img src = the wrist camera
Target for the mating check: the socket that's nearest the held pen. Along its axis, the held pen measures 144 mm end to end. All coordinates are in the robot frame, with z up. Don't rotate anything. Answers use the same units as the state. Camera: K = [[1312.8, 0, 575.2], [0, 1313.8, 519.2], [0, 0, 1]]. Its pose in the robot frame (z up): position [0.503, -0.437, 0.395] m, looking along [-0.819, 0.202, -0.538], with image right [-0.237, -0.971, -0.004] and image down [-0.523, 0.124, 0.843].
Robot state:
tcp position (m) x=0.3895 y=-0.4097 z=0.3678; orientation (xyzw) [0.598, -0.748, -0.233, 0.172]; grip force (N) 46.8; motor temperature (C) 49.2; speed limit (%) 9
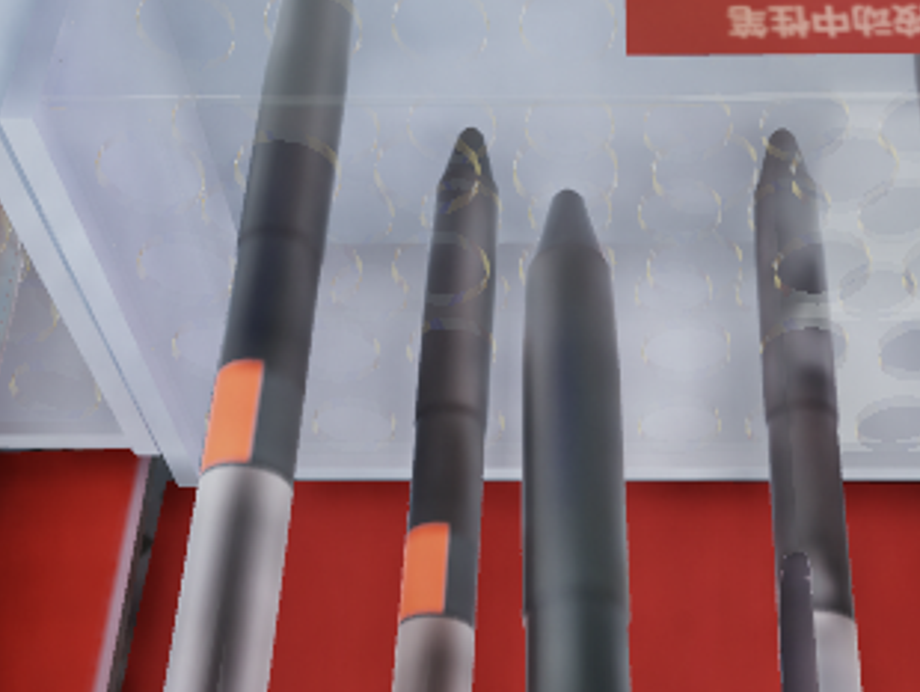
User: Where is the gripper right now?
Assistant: x=0.3895 y=-0.4097 z=0.3678
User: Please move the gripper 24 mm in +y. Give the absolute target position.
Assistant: x=0.3895 y=-0.3857 z=0.3678
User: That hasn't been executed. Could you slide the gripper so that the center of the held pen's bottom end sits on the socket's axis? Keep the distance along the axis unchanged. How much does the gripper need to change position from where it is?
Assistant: x=-0.0016 y=0.0006 z=0.0000
